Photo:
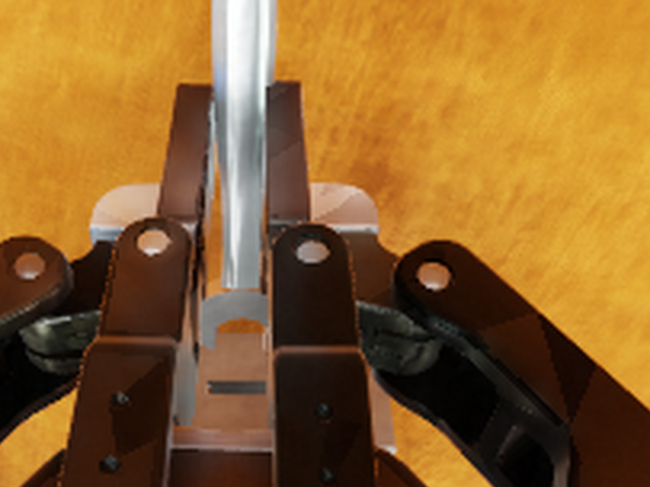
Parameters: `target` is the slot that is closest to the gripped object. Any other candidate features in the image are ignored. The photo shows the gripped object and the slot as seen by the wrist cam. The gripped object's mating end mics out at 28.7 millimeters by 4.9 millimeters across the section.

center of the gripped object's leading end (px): (242, 345)
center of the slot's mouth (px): (255, 387)
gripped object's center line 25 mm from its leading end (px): (242, 288)
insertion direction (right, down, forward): [0.02, 0.88, 0.47]
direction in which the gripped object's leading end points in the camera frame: [0.00, 0.81, 0.59]
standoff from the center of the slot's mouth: 29.2 mm
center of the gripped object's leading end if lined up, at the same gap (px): (255, 321)
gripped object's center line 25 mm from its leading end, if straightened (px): (240, 277)
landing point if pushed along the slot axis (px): (243, 412)
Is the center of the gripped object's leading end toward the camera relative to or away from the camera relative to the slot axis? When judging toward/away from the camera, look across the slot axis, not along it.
toward
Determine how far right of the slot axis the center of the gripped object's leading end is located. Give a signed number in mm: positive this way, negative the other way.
-3.7
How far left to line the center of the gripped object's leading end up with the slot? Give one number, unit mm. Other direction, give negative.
-3.7
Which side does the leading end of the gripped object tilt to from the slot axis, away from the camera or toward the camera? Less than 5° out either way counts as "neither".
away
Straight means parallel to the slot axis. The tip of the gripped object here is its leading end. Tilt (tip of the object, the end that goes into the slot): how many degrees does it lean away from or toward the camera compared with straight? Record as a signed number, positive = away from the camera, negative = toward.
8°
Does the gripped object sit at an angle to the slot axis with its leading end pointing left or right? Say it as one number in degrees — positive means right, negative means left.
-1
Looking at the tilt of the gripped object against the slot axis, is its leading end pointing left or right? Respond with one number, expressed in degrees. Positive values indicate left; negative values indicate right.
1
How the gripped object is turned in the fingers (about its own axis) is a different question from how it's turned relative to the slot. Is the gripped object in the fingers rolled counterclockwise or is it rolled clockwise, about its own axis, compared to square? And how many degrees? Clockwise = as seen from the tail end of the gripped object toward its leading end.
3° counterclockwise
